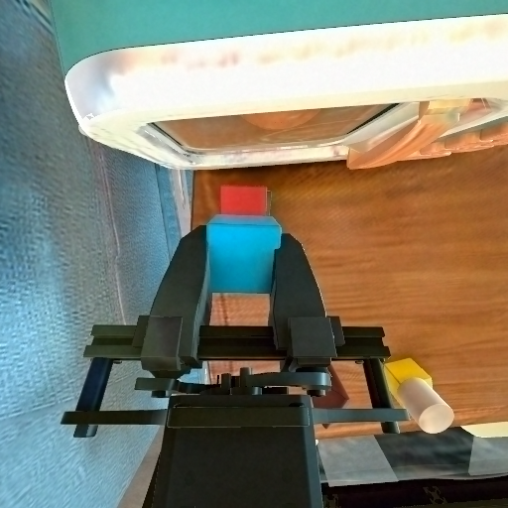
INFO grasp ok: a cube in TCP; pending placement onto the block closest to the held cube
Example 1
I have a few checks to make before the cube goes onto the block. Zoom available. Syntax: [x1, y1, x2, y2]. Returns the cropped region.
[160, 150, 330, 320]
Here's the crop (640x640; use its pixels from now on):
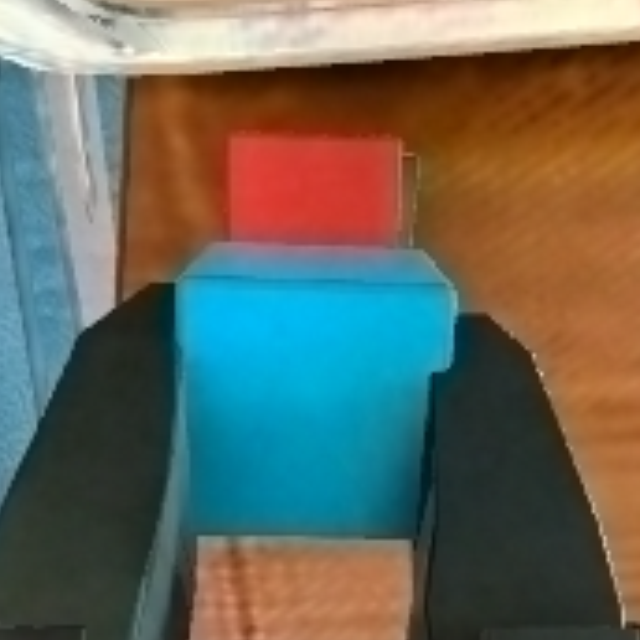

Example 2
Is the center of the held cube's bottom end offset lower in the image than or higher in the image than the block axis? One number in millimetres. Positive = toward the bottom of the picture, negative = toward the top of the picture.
0.2

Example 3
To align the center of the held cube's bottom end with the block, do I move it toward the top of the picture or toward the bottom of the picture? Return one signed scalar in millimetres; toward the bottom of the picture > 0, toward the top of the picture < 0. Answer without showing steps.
-0.2

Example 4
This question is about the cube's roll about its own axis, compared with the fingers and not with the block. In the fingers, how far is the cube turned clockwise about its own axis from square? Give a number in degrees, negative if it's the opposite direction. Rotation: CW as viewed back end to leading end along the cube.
1

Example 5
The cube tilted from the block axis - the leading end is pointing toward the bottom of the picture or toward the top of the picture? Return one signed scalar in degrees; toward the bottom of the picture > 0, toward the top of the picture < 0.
-3

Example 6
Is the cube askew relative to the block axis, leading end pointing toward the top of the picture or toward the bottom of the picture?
Up
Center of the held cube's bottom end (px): (314, 352)
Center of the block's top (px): (311, 315)
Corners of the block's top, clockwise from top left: (222, 132), (403, 136), (392, 481), (226, 480)
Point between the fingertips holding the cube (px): (313, 368)
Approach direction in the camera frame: [-0.04, -0.23, 0.97]
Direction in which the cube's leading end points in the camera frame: [-0.04, -0.28, 0.96]
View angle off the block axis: 8 degrees

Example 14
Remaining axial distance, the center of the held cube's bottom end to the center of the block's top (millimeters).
Hard to tell when looking along the axis: probably 27 to 44 mm. A side view would settle it.
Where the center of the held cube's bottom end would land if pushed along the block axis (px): (314, 316)
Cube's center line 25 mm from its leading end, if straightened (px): (313, 394)
